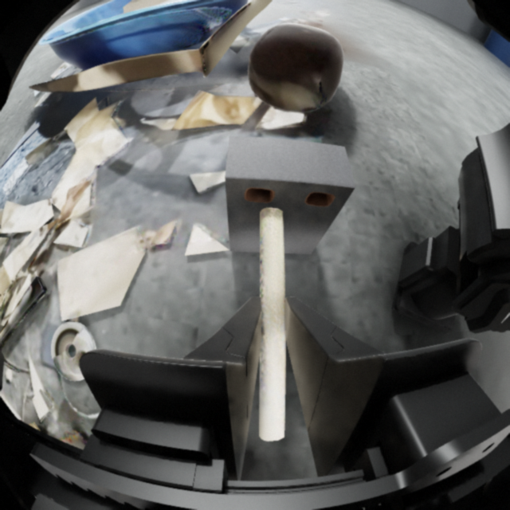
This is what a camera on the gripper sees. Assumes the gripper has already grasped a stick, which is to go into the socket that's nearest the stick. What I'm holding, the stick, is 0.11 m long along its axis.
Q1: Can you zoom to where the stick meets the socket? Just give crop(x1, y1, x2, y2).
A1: crop(210, 170, 350, 310)
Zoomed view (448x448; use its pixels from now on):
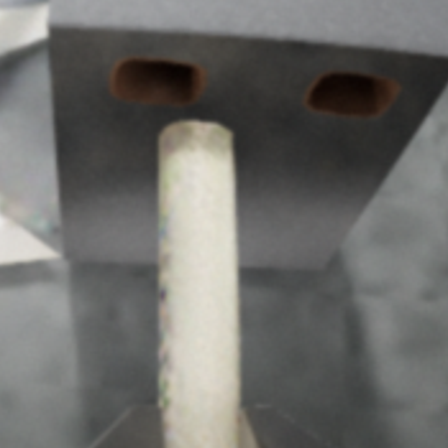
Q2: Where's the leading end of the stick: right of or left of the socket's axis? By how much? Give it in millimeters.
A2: right, 5.8 mm
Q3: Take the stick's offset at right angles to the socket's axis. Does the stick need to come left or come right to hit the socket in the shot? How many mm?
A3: Left, 5.8 mm
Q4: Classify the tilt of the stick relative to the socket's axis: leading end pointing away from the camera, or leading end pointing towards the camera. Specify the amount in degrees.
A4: towards, 6 degrees
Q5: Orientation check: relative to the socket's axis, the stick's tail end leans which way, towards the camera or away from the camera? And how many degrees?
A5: away, 6 degrees
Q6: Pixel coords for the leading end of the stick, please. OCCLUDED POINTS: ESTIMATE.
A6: (194, 130)
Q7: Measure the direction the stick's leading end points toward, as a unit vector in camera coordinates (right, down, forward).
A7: [0.00, -0.96, 0.28]
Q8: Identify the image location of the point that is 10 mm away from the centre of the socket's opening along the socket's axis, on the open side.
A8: (157, 134)
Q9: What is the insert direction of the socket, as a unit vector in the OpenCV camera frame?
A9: [0.01, -0.93, 0.37]
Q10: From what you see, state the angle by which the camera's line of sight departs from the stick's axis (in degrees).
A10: 64 degrees
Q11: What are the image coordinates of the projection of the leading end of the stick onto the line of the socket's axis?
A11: (157, 124)
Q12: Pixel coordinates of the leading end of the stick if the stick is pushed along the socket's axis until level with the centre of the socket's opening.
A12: (193, 88)
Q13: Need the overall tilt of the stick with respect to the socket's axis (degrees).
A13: 6 degrees
